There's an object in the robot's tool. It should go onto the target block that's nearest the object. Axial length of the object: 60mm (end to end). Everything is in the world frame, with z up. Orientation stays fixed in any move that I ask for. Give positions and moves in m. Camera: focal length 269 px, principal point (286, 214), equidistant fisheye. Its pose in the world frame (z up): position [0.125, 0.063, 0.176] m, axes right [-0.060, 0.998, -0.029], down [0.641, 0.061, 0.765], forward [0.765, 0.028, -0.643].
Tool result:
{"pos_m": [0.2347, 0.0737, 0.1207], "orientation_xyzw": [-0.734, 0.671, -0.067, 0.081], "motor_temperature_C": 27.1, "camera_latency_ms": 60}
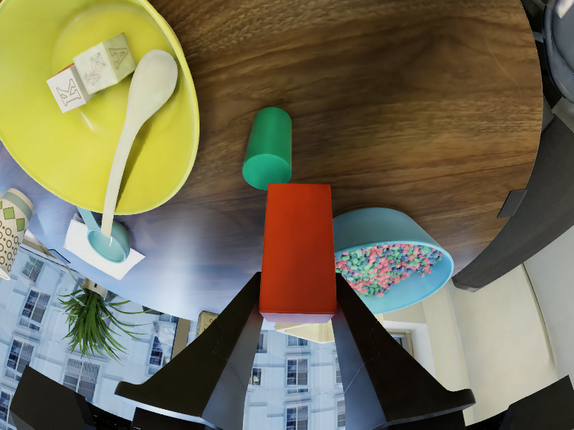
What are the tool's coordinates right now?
[0.2347, 0.0737, 0.1207]
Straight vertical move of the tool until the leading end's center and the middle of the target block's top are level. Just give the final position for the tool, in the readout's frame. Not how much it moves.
[0.2347, 0.0737, 0.0983]
